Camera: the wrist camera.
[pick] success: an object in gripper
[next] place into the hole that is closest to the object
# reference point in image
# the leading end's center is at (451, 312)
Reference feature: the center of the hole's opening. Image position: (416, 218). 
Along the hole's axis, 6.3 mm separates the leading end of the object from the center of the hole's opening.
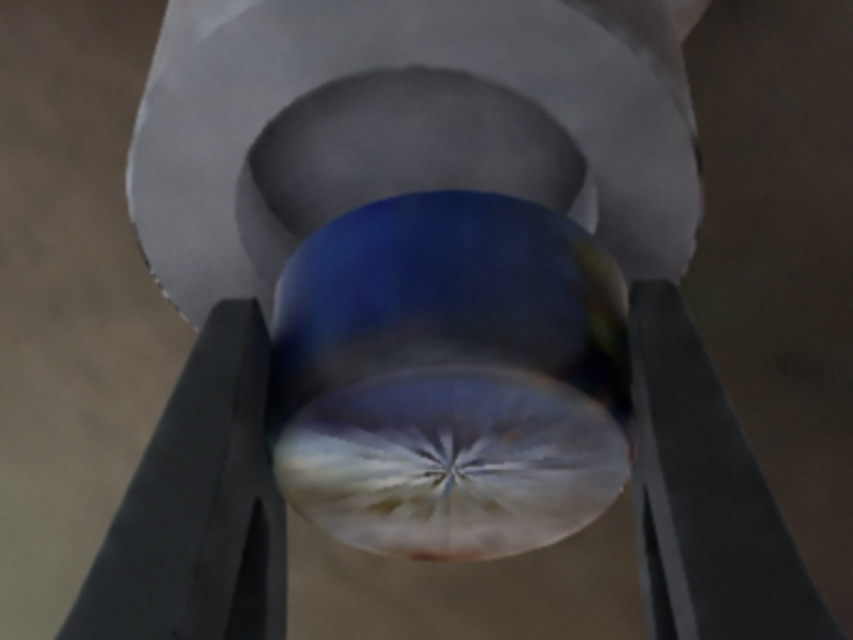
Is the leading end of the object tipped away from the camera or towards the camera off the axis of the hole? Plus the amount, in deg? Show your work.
If it were straight, the object would be seen about 42° from end-on
It's seen about 50° from end-on
Its rear end leans 50 - 42 = 8° away from the camera, so its leading end points towards the camera
So: Towards, 8°

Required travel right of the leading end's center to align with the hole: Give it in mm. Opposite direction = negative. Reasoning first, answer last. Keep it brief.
Leading end at (451, 312), hole at (416, 218)
Gap along the axis ≈ 6.3 mm
Pushed straight in, it lands at (451, 264)
Its miss has a component of 36.7 px right
Scale that way ≈ 11.48 px/mm
Offset = 36.7 / 11.48 = 3.2 mm
So: -3.2

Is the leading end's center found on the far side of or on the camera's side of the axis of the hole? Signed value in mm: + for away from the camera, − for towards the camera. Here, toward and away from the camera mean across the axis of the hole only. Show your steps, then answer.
Leading end at (451, 312), hole at (416, 218)
Gap along the axis ≈ 6.3 mm
Pushed straight in, it lands at (451, 264)
Its miss has a component of 45.3 px away from the camera
Scale that way ≈ 8.81 px/mm
Offset = 45.3 / 8.81 = 5.1 mm
So: 5.1

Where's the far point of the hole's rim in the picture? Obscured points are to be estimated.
(414, 349)

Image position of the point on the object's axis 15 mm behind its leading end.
(452, 458)

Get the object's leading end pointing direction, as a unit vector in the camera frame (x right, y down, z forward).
[-0.02, -0.76, 0.65]

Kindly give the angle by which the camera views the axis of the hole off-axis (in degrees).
39°

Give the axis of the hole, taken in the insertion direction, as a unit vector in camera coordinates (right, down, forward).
[0.00, -0.66, 0.75]

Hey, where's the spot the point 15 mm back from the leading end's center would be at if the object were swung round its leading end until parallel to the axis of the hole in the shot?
(449, 441)

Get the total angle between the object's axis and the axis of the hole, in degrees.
8°
